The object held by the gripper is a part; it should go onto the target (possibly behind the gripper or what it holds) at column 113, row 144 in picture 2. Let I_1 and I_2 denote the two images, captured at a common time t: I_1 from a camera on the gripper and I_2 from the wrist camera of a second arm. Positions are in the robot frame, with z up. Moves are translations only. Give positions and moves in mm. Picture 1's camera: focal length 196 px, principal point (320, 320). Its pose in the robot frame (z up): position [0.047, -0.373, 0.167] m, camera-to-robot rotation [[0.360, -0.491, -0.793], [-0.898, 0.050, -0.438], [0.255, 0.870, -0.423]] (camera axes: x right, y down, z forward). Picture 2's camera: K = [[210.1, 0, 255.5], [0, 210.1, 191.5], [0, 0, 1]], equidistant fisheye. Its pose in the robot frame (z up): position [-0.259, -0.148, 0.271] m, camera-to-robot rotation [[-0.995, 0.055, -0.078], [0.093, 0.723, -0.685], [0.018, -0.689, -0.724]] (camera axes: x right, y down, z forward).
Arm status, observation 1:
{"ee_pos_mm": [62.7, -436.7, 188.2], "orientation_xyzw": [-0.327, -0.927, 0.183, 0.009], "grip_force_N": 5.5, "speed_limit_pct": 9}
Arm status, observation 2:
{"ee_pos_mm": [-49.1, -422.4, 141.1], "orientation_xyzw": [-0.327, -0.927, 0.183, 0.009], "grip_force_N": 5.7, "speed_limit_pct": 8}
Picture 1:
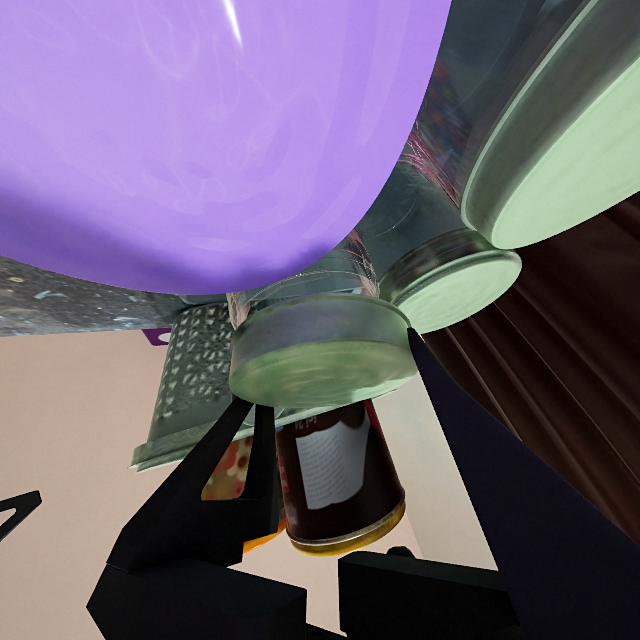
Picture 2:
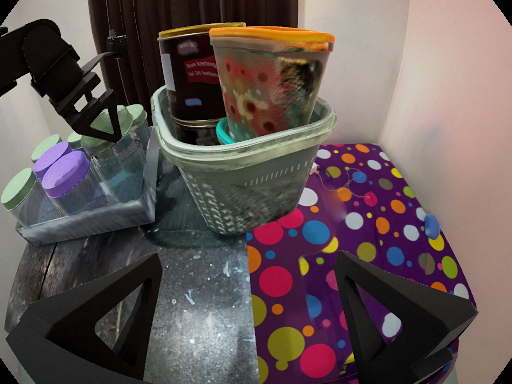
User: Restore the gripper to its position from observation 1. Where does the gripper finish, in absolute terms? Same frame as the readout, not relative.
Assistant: [62.7, -436.7, 188.2]
